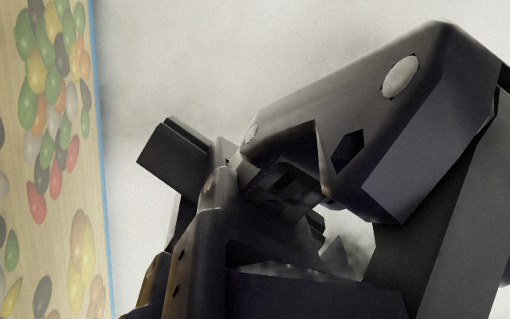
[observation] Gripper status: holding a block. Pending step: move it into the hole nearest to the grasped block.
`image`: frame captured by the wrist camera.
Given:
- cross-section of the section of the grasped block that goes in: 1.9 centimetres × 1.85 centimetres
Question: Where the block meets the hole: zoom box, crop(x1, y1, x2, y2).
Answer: crop(140, 29, 430, 319)
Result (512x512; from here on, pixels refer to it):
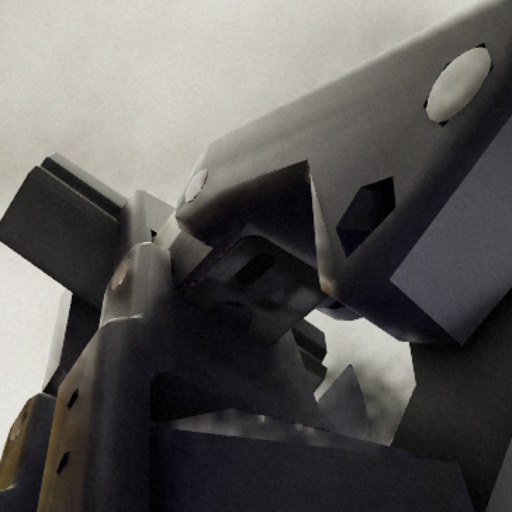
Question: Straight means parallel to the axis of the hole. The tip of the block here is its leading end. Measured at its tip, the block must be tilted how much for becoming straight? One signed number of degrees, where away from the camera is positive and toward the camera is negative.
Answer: +7°
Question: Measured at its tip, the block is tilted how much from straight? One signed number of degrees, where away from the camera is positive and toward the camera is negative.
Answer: -7°
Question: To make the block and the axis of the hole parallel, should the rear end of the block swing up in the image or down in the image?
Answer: Down
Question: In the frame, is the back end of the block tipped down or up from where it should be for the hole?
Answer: up
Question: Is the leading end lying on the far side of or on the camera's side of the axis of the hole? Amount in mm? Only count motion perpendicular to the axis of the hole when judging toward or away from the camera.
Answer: 11 mm to the far side
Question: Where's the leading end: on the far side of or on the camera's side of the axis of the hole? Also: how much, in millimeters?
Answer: 11 mm to the far side
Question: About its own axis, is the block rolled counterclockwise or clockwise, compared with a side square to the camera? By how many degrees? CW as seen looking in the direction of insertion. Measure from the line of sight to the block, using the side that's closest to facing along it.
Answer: 24° clockwise
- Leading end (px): (302, 386)
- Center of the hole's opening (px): (326, 432)
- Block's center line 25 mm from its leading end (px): (200, 317)
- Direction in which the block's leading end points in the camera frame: [0.82, 0.56, 0.07]
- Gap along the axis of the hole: 4 mm
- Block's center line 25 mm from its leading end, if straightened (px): (200, 325)
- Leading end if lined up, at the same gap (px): (309, 423)
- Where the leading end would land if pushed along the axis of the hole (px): (317, 395)
